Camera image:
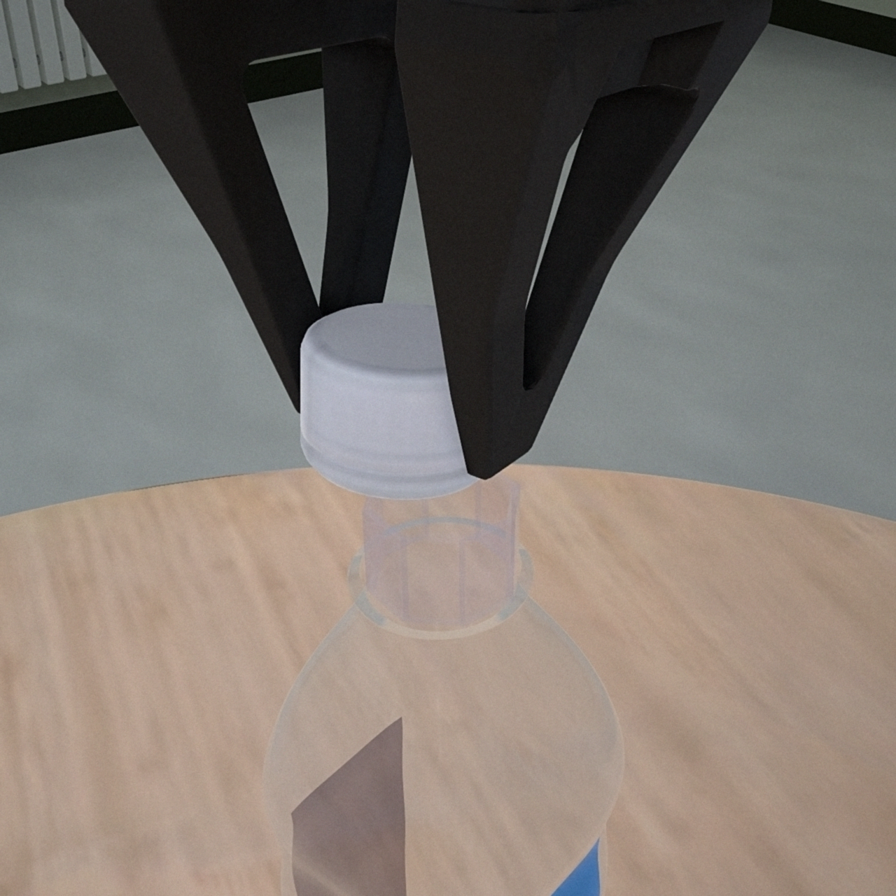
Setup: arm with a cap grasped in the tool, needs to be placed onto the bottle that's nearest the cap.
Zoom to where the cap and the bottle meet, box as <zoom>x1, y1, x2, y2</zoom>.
<zoom>110, 210, 580, 680</zoom>
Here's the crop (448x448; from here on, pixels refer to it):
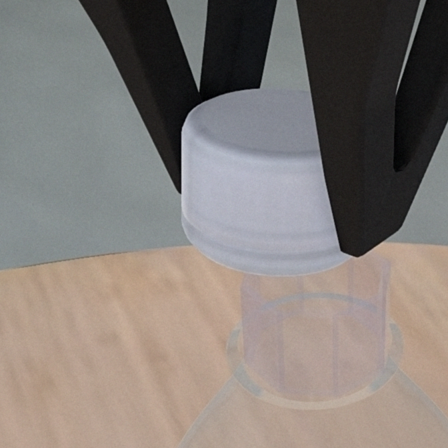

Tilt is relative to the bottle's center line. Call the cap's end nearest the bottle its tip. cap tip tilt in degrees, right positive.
-4

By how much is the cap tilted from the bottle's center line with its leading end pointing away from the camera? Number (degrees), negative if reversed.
-5

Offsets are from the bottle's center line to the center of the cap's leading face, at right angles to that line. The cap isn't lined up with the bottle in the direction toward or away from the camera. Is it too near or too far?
Too far

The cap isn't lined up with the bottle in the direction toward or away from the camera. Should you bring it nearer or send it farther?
Nearer
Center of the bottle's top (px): [316, 274]
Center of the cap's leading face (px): [275, 235]
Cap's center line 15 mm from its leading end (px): [279, 156]
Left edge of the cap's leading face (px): [184, 232]
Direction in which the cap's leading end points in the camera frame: [-0.06, 0.89, 0.45]
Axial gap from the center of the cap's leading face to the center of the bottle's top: 7.6 mm
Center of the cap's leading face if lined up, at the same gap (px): [315, 238]
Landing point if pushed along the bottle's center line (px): [277, 272]
